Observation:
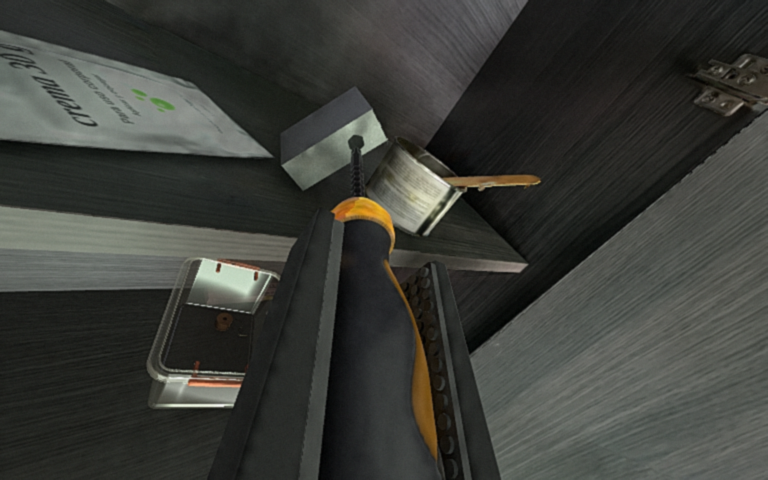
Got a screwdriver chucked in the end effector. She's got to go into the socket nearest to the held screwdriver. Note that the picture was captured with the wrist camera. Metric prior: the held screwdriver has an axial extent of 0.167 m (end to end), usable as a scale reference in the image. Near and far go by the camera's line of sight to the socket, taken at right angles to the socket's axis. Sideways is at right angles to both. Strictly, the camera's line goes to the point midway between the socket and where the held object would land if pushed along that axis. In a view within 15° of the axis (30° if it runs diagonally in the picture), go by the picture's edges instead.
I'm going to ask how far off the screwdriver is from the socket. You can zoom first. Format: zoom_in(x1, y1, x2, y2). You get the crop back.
zoom_in(300, 100, 400, 200)
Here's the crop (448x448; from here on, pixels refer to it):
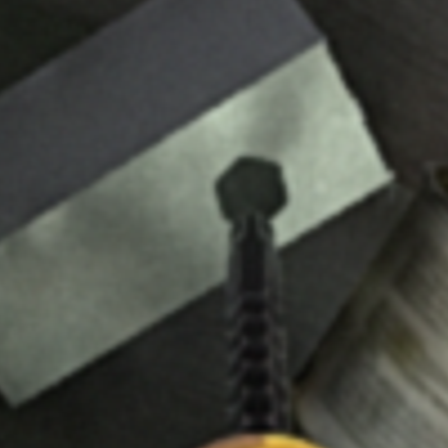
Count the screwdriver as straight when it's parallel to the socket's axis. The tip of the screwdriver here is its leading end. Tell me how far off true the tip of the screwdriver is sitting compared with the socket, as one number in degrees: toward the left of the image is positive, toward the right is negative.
-10°
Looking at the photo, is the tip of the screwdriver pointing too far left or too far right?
It's pointing too far right.
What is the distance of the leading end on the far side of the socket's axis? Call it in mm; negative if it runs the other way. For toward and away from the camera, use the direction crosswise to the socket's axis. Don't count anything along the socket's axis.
0.3
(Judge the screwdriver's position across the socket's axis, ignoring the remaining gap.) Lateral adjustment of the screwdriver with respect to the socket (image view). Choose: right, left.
Right
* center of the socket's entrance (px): [251, 192]
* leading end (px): [251, 213]
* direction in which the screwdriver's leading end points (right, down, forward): [-0.08, -0.66, 0.74]
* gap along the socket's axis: 4.3 mm
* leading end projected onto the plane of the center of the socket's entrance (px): [244, 199]
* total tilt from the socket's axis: 10°
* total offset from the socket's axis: 1.2 mm
